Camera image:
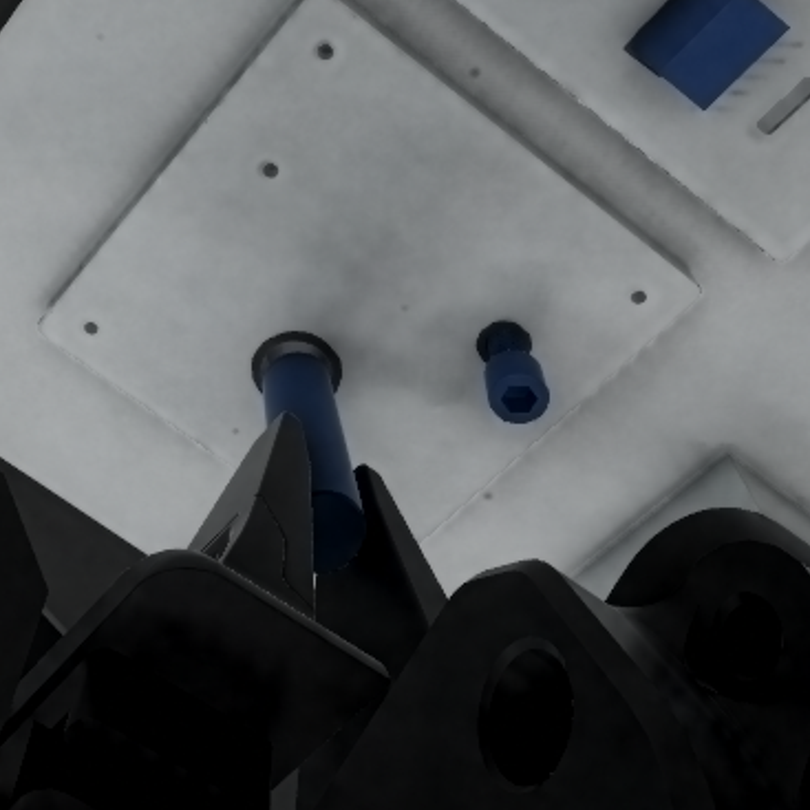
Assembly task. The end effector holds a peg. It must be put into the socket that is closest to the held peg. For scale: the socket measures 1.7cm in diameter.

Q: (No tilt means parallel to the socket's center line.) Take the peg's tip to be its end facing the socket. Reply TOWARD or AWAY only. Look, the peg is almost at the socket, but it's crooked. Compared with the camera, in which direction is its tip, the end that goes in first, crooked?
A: AWAY

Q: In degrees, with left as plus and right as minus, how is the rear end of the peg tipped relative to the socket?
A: -9°

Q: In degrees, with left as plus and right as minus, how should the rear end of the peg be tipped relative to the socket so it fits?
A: +9°
